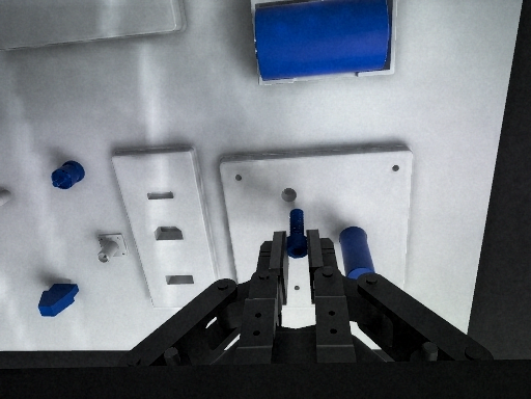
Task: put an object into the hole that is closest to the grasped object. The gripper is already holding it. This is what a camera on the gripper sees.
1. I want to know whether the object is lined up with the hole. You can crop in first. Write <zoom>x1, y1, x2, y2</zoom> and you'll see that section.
<zoom>240, 160, 350, 270</zoom>
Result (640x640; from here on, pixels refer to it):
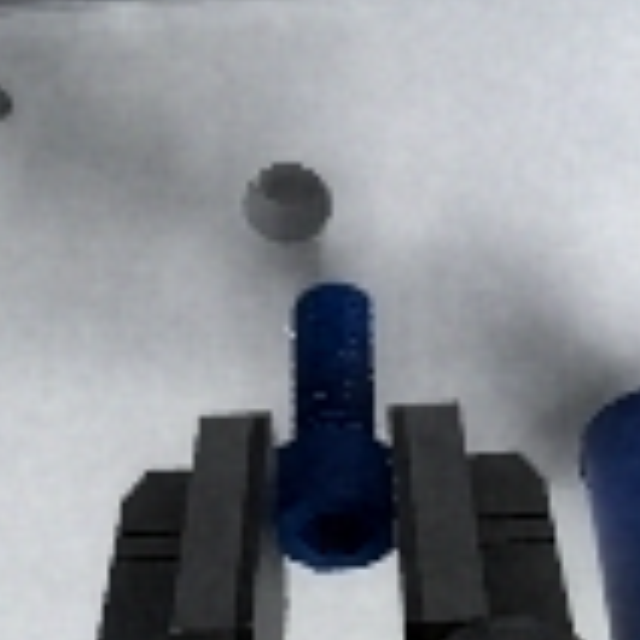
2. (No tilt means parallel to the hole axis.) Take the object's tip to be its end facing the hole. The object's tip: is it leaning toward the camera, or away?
toward
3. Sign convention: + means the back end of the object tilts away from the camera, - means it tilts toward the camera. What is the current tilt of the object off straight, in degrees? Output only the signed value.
+21
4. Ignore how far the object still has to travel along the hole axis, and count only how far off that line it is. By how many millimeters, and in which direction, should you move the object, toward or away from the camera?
8 mm toward the camera
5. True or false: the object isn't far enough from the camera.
False
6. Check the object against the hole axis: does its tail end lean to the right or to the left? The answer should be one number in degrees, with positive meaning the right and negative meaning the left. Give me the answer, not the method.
3
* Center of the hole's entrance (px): x=286, y=204
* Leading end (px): x=331, y=306
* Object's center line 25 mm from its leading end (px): x=335, y=506
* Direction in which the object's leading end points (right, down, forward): [0.04, -0.74, 0.67]
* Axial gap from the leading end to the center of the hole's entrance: 6 mm
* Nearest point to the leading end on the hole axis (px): x=284, y=229
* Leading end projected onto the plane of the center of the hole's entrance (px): x=332, y=279
